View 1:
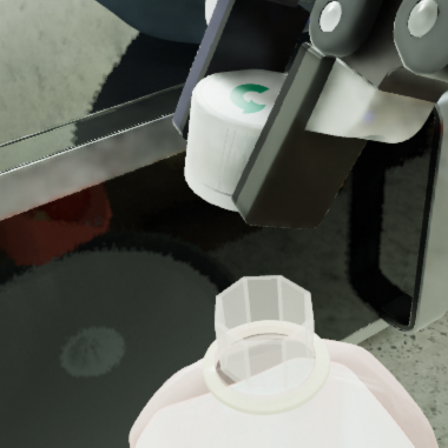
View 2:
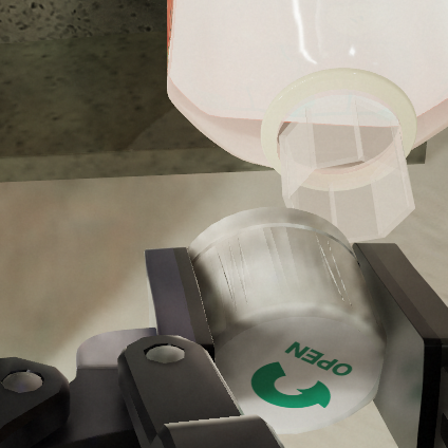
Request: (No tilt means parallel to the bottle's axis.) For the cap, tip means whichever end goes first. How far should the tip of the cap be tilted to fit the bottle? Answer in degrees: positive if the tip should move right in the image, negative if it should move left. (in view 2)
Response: +8°

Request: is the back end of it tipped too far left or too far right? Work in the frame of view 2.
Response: right

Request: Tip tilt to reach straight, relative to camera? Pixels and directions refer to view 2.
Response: 6° toward the camera.

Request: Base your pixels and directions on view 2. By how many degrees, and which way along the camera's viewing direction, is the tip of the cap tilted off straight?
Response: 6° away from the camera

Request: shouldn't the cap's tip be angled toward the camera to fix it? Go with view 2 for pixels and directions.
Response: yes

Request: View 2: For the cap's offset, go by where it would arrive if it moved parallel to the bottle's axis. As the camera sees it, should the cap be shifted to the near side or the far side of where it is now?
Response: the far side

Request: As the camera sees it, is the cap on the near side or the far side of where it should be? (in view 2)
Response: the near side

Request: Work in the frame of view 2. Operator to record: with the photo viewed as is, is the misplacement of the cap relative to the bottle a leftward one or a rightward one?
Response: Leftward

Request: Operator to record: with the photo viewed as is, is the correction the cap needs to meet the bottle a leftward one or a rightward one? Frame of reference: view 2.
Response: Rightward
